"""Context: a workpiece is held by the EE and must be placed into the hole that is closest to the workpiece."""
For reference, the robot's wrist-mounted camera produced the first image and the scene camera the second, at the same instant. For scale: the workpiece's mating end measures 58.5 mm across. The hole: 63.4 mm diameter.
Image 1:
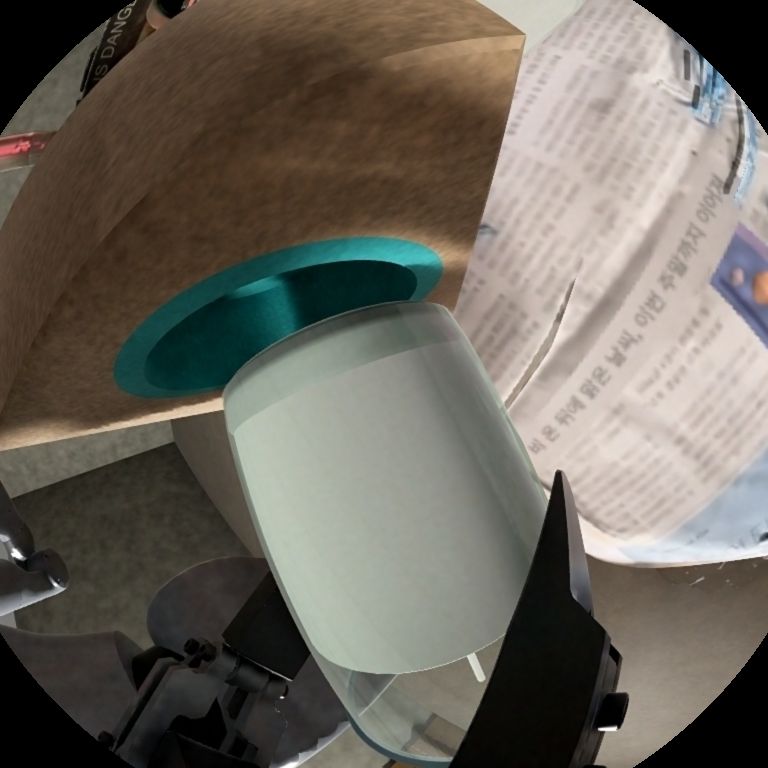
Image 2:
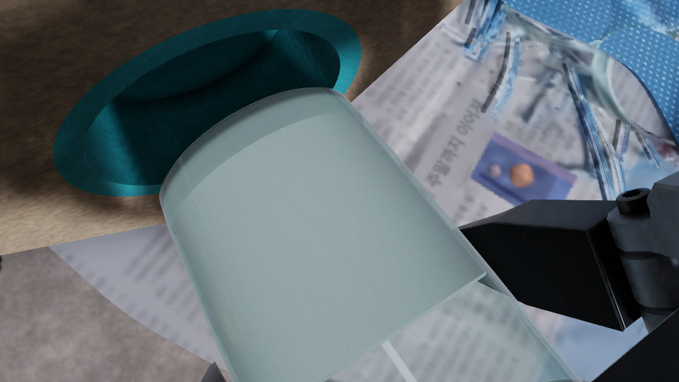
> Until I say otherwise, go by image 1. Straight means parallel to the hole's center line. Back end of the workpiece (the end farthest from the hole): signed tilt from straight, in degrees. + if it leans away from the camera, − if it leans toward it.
-6°
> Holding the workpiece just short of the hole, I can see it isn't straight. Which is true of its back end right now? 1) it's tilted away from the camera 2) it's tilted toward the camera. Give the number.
2
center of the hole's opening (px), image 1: [284, 339]
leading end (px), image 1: [337, 358]
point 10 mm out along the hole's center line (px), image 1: [299, 380]
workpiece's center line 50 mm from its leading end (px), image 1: [421, 561]
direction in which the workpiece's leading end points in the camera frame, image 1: [-0.38, -0.92, 0.12]
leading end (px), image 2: [256, 153]
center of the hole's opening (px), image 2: [222, 118]
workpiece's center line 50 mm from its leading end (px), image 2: [362, 325]
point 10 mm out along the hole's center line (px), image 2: [239, 153]
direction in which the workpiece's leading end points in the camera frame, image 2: [-0.53, -0.81, 0.26]
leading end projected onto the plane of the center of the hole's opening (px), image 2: [243, 125]
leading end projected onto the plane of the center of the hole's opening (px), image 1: [324, 324]
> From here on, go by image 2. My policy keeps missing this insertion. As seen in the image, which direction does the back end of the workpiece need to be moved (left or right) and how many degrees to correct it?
Left, 5 degrees
